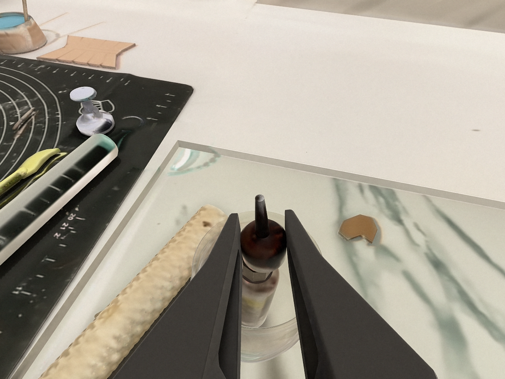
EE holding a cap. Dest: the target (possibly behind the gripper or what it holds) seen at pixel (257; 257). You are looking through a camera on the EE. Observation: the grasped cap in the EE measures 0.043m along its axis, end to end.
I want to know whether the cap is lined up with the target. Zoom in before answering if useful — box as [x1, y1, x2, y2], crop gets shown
[190, 160, 330, 300]
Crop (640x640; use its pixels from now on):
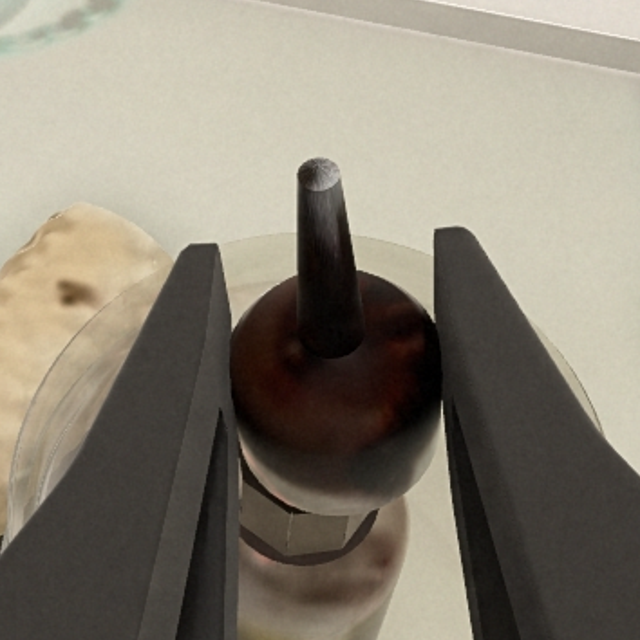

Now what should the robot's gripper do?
Tilt the cap's back end 7° right and 2° to the far side, pivoting on its bottom. Shift the cap 3 mm left. Then guide it straight on.
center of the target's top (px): (309, 445)
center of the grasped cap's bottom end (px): (339, 426)
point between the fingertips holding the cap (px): (328, 275)
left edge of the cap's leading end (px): (241, 415)
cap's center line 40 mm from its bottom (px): (319, 191)
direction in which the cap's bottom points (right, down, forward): [0.07, 0.63, 0.77]
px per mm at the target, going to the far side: 8.7
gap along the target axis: 4 mm
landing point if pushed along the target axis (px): (336, 446)
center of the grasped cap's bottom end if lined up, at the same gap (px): (312, 425)
